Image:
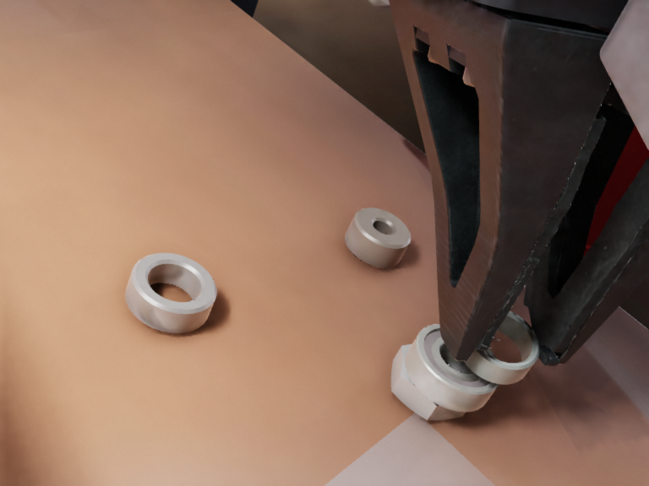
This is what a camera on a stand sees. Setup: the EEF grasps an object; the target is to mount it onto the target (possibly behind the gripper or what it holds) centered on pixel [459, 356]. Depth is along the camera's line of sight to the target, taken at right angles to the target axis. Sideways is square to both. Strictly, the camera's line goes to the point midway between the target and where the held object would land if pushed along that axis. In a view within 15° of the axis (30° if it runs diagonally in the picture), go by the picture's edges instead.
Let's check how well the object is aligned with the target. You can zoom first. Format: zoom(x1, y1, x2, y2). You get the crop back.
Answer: zoom(380, 240, 590, 450)
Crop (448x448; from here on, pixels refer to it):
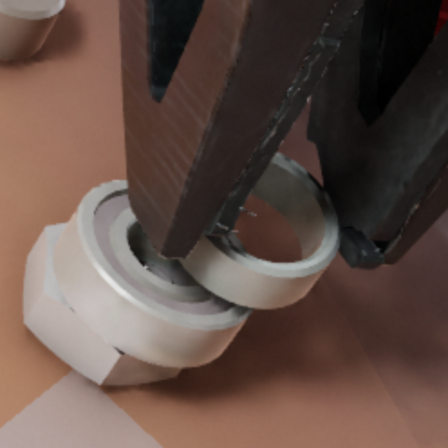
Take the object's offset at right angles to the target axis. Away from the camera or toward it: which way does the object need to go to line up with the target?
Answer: toward
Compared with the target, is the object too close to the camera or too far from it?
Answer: Too far
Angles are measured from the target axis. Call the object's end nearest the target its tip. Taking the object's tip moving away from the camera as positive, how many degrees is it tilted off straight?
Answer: 9.8°
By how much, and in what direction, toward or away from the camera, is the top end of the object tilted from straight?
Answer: 9.8° toward the camera
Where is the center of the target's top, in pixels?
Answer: (170, 248)
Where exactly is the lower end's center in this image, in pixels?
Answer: (239, 243)
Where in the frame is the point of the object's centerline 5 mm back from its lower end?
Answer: (258, 216)
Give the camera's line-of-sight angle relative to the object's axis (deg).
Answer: 44.4
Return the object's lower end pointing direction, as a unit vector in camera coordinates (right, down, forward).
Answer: [-0.26, 0.66, 0.70]
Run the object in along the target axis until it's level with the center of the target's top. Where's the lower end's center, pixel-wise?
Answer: (228, 260)
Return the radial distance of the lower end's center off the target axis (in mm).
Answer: 7
